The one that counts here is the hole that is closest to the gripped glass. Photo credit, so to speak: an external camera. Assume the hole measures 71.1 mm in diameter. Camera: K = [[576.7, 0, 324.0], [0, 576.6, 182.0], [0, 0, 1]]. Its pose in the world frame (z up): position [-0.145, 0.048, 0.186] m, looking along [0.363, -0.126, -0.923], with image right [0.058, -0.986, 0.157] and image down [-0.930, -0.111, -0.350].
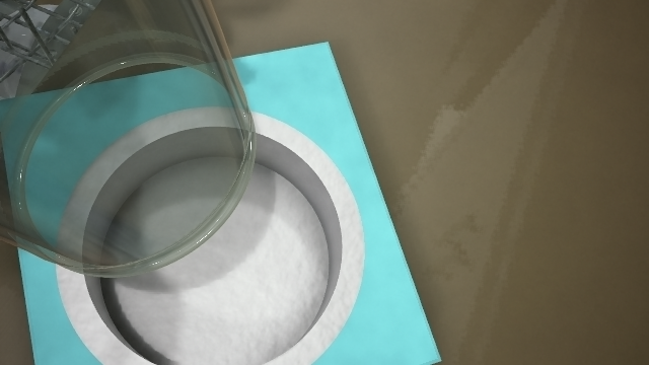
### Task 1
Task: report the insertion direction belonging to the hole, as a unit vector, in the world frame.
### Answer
[0.00, 0.00, -1.00]
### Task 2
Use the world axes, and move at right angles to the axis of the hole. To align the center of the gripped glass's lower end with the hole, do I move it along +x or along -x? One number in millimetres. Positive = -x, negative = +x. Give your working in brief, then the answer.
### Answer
Move right ≈ 15.5 mm, along [0.35, -0.93, 0.00]
Move farther from the camera ≈ -22.9 mm, along [0.93, 0.35, 0.00]
x: 15.5 × 0.35 + -22.9 × 0.93 = -15.9 mm
Answer: 15.9
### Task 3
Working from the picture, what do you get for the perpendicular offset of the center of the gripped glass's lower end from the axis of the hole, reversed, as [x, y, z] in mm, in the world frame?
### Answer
[-15.9, -22.6, 0.0]
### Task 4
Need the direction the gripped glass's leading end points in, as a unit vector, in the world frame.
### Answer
[-0.06, -0.28, -0.96]
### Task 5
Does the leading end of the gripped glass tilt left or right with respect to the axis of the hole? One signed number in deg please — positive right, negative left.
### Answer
14
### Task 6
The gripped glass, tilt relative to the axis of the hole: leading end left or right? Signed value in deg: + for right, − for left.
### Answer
14
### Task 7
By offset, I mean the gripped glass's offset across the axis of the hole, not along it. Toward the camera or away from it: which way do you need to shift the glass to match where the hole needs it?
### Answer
Toward
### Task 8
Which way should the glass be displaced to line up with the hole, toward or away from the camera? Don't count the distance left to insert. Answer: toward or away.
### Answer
toward
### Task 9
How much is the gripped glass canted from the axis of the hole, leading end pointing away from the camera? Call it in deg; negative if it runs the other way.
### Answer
-9
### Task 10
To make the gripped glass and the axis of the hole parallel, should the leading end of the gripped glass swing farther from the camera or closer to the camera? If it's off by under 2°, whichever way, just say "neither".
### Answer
farther
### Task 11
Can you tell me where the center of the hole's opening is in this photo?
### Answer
(217, 241)
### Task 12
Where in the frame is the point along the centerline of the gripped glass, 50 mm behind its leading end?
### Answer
(21, 32)
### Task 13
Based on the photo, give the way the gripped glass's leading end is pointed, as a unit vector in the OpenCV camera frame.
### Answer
[0.12, 0.42, 0.90]
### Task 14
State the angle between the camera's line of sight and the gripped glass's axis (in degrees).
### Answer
37°
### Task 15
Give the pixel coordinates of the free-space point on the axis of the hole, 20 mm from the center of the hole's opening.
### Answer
(215, 220)
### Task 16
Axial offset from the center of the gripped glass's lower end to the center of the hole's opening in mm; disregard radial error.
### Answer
Hard to tell when looking along the axis: about 4 to 21 mm. A side view would settle it.
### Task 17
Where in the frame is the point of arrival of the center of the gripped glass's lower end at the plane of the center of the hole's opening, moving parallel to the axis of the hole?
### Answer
(144, 179)
